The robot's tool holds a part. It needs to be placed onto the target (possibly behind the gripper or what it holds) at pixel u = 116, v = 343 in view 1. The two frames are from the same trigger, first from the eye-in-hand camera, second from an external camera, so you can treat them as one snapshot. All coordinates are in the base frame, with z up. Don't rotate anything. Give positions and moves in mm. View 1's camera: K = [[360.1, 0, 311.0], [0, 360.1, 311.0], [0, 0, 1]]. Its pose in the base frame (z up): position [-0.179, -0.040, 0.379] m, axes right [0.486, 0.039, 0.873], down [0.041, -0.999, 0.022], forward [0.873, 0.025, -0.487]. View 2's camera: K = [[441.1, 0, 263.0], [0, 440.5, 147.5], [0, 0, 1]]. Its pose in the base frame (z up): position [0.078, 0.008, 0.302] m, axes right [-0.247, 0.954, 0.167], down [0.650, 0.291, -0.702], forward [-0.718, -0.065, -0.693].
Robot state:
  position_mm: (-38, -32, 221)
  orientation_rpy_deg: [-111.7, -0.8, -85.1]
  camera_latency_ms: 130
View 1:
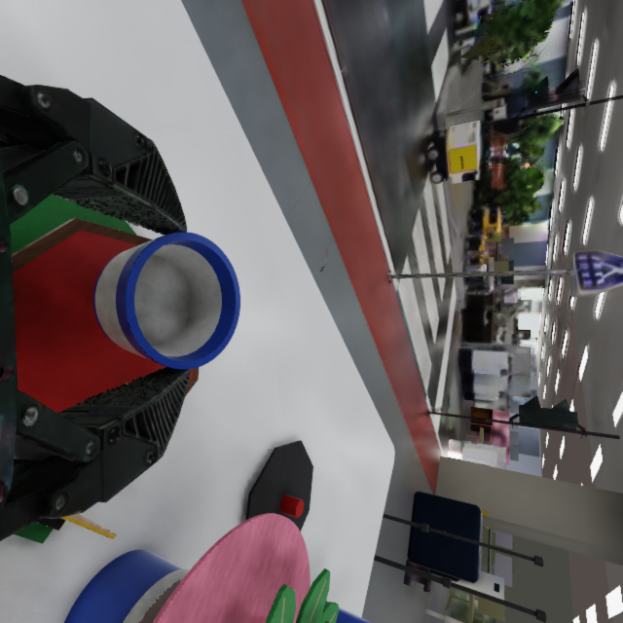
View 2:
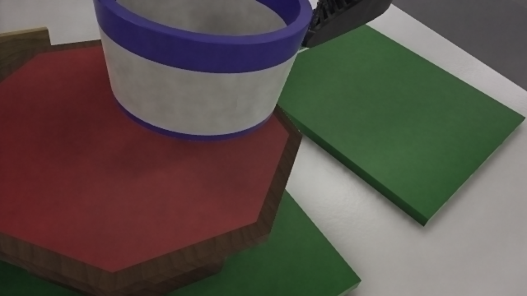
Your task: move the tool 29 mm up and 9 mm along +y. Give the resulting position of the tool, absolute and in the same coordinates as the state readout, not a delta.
(-38, -23, 250)
